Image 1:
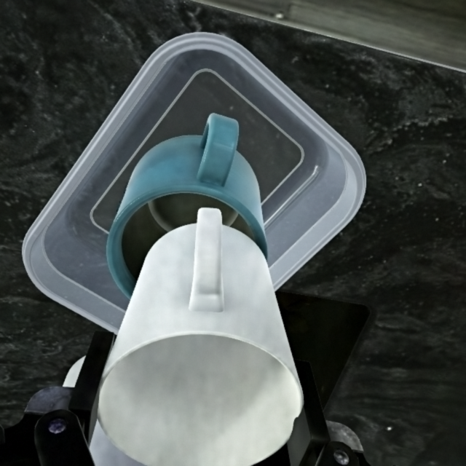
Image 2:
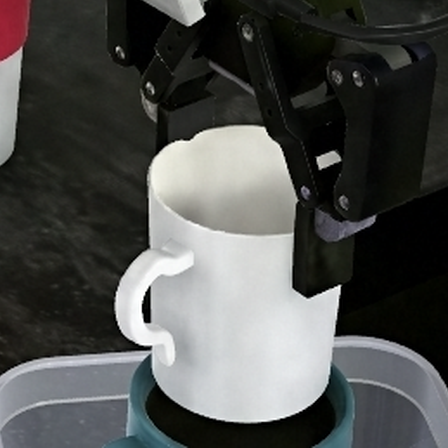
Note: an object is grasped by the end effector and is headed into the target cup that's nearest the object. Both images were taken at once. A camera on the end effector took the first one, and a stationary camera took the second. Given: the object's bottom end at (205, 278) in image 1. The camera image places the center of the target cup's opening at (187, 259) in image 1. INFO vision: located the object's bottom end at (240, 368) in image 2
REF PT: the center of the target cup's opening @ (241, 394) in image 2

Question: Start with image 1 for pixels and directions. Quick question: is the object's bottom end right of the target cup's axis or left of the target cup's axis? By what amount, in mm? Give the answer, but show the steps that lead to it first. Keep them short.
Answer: Leading end at (205, 278), target cup at (187, 259)
Gap along the axis ≈ 1.2 mm
Pushed straight in, it lands at (206, 276)
Its miss has a component of 19.5 px right
Scale that way ≈ 1.95 px/mm
Offset = 19.5 / 1.95 = 10.0 mm
Final answer: right, 10.0 mm

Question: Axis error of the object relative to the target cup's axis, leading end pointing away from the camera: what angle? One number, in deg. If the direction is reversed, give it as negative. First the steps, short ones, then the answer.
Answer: If it were straight, the object would be seen about 35° from end-on
It's seen about 34° from end-on
Its tail end leans 35 - 34 = 1° towards the camera, so its leading end points away from the camera
Final answer: +1

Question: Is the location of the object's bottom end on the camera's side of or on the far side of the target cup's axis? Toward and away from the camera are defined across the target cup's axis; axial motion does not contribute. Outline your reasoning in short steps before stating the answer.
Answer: Image 1: leading end at (205, 278), target cup at (187, 259)
Image 2: leading end at (240, 368), target cup at (241, 394)
Let g be the gap along the axis, d the offset away from image 1's camera, and s the offset to the right in image 1
s ≈ 10.0 mm
In image 1 it looks 8.4 mm out along the axis: 0.54 g + 0.84 d - 0.04 s = 8.4
In image 2 it looks 9.3 mm out along the axis: 0.8 g + 0.45 d + 0.4 s = 9.3
Solving: g = 1.1 mm, d = 9.7 mm
Final answer: far side
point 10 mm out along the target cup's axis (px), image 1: (186, 270)
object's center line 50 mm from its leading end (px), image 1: (203, 346)
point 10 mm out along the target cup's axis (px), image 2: (243, 371)
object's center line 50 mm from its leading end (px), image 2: (246, 256)
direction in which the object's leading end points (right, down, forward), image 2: [0.01, 0.86, 0.51]
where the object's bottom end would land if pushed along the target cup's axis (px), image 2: (240, 370)
